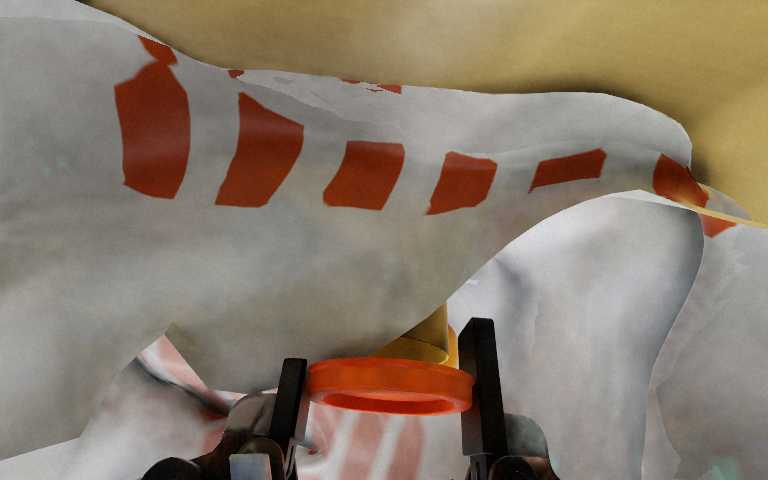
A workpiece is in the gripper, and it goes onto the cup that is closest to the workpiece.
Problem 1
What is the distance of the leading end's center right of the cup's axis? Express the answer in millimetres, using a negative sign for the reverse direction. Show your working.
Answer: Leading end at [389, 377], cup at [387, 352]
Gap along the axis ≈ 12.3 mm
Pushed straight on, it lands at [393, 339]
Its miss has a component of 4.8 px right
Scale that way ≈ 2.83 px/mm
Offset = 4.8 / 2.83 = 1.7 mm
Answer: +1.7
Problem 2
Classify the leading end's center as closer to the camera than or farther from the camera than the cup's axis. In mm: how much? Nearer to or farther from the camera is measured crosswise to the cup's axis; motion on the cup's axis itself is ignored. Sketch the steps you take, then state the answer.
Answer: Leading end at [389, 377], cup at [387, 352]
Gap along the axis ≈ 12.3 mm
Pushed straight on, it lands at [393, 339]
Its miss has a component of 14.1 px closer to the camera
Scale that way ≈ 0.8 px/mm
Offset = 14.1 / 0.8 = 17.6 mm
Answer: 17.6 mm closer
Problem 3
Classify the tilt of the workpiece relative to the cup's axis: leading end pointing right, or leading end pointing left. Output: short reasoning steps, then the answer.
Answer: Leading end at [389, 377]
10 mm back along its center line: [388, 412]
If it were straight, that would be at [386, 412]
The difference has a component of 2.1 px right
At about 3.33 px/mm, that's 2.1 / 3.33 = 0.6 mm
Its back end leans asin(0.6 / 10) = 3° that way, so its leading end points left
Answer: left
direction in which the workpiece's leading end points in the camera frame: [0.04, -0.85, 0.53]
